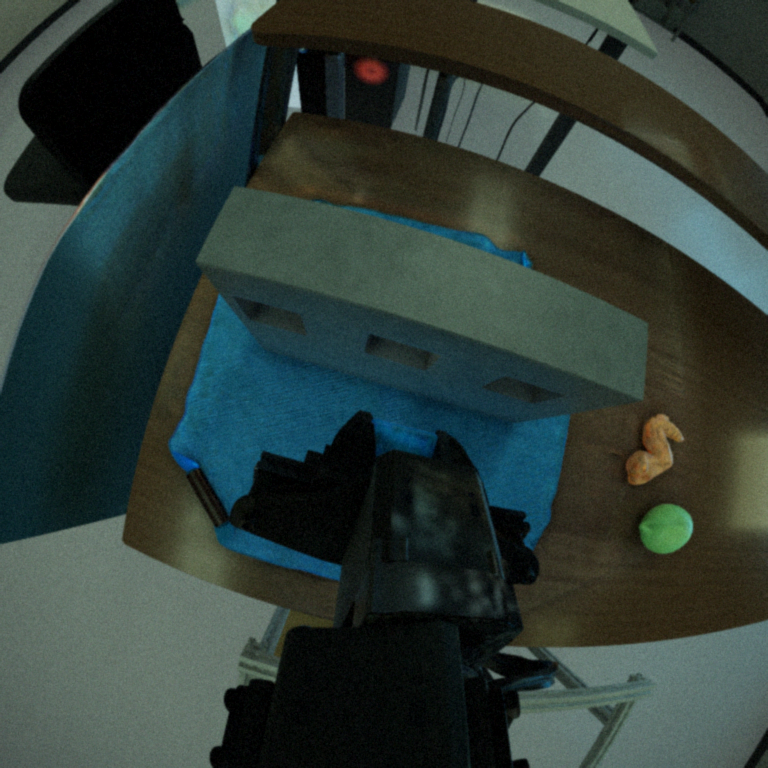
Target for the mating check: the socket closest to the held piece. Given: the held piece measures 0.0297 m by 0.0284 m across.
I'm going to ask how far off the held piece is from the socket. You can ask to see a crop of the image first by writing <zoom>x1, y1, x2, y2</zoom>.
<zoom>320, 290, 530, 500</zoom>
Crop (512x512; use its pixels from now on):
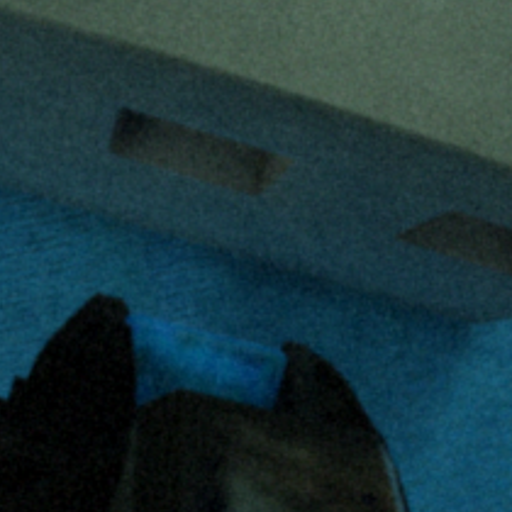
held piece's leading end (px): [196, 328]
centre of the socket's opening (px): [194, 155]
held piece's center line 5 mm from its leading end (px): [188, 355]
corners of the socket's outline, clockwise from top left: [117, 105], [297, 159], [257, 197], [107, 152]
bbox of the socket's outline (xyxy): [107, 105, 297, 197]
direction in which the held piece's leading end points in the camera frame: [0.26, -0.96, 0.08]
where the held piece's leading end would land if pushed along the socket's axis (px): [242, 154]
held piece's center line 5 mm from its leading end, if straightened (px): [188, 355]
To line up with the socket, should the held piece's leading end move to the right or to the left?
left
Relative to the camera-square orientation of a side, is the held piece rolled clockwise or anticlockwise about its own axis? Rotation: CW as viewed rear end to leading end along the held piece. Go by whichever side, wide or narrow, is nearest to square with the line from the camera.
clockwise
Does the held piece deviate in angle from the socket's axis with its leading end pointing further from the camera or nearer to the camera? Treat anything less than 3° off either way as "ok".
nearer
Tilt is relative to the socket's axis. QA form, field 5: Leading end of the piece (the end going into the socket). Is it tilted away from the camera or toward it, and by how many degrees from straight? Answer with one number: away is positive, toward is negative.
-6°
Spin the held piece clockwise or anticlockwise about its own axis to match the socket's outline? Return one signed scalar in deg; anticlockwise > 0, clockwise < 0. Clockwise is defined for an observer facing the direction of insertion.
3
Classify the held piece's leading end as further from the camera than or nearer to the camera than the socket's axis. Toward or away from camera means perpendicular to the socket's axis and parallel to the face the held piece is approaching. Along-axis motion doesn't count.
nearer
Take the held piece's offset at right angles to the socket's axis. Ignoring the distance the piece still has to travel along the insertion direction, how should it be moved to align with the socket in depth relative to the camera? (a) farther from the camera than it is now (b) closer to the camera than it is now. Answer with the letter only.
a
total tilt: 6°
